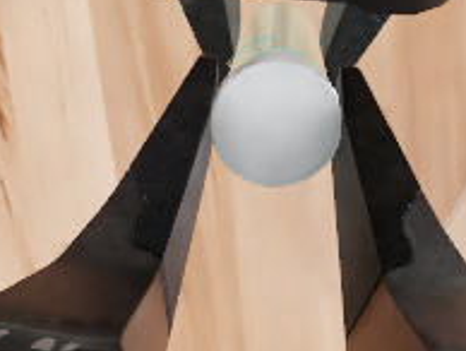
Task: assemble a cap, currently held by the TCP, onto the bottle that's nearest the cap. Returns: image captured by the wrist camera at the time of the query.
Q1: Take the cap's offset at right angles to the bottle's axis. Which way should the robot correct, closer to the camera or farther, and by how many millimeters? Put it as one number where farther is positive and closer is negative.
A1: -1.6 mm
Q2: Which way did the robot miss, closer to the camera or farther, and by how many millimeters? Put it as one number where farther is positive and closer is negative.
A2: +1.6 mm
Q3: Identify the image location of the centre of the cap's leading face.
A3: x=275, y=117
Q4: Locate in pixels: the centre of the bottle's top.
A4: x=277, y=97
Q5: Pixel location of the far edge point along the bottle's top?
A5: x=277, y=148
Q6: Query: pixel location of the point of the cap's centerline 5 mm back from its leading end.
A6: x=276, y=123
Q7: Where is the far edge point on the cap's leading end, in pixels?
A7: x=275, y=177
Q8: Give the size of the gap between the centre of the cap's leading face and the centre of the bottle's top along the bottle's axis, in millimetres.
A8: 8.5
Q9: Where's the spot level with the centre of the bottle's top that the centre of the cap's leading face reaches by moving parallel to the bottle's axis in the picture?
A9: x=276, y=105
